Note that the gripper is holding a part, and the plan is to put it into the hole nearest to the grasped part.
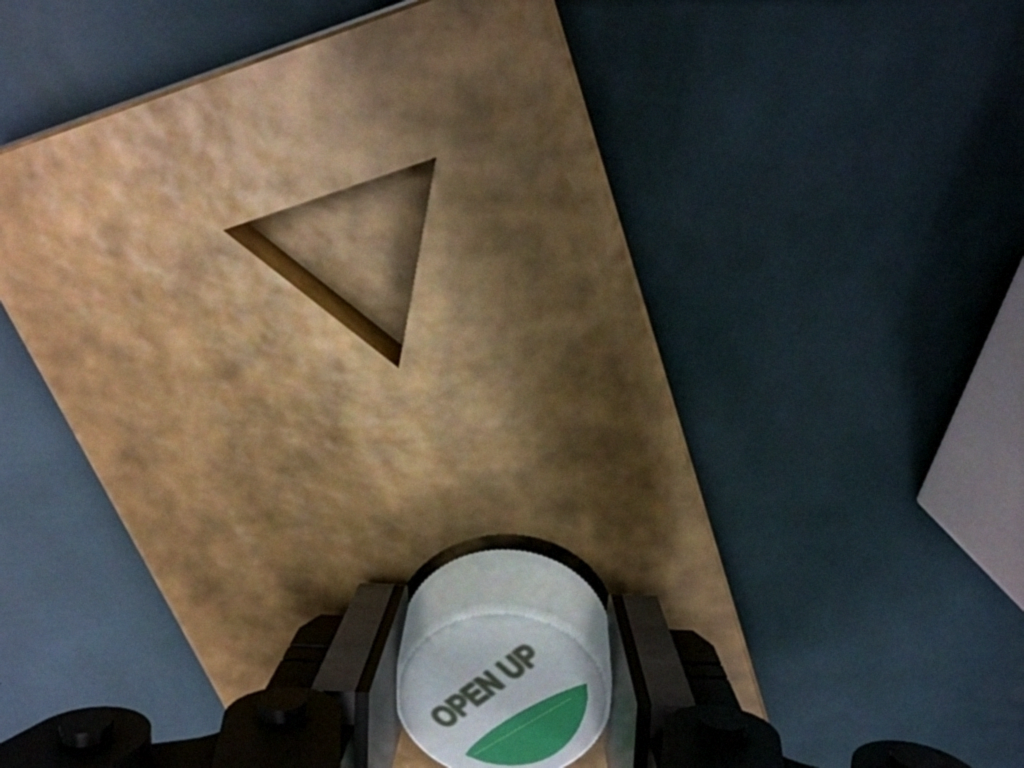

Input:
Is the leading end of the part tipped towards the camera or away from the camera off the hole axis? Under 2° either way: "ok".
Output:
ok
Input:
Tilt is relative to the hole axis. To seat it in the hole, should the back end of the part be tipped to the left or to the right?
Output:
right
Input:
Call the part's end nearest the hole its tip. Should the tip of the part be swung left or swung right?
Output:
It should be swung left.
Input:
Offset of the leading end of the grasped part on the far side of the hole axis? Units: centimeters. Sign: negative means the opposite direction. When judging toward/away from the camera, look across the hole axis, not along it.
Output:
+0.1
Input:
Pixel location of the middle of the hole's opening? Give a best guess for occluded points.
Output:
(504, 629)
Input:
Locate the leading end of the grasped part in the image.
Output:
(506, 636)
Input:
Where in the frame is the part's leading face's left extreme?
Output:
(403, 636)
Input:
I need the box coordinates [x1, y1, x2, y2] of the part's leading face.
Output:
[403, 549, 610, 718]
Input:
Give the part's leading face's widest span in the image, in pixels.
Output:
207 px
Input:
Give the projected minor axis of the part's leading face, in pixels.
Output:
169 px
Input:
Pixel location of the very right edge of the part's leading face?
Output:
(610, 637)
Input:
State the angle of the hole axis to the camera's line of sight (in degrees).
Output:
36°
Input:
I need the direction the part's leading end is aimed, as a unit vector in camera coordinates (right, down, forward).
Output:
[0.04, -0.40, 0.92]
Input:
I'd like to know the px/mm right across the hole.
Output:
6.7
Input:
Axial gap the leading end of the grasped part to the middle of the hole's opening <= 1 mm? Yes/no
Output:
Yes
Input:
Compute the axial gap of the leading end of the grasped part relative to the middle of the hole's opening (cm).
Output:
0.1 cm
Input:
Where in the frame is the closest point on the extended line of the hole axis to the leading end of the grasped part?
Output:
(504, 633)
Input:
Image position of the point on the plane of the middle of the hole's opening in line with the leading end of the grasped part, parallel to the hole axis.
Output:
(506, 632)
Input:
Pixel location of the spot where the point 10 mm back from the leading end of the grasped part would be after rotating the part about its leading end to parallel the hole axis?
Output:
(507, 680)
